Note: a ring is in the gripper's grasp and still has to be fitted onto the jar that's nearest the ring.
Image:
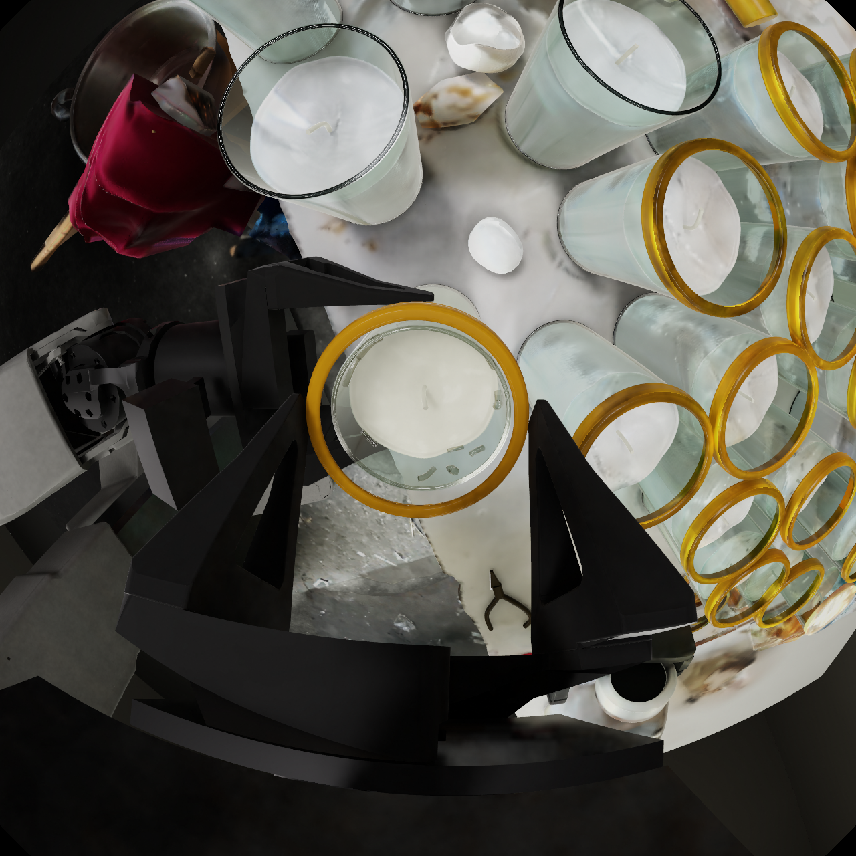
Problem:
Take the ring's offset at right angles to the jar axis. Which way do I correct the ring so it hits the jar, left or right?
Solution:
right
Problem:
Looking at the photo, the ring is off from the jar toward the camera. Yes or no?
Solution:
Yes
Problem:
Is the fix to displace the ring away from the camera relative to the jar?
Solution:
Yes
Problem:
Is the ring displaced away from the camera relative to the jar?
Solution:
No
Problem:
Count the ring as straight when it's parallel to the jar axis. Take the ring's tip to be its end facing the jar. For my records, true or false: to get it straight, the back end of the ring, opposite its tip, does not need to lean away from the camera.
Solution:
False
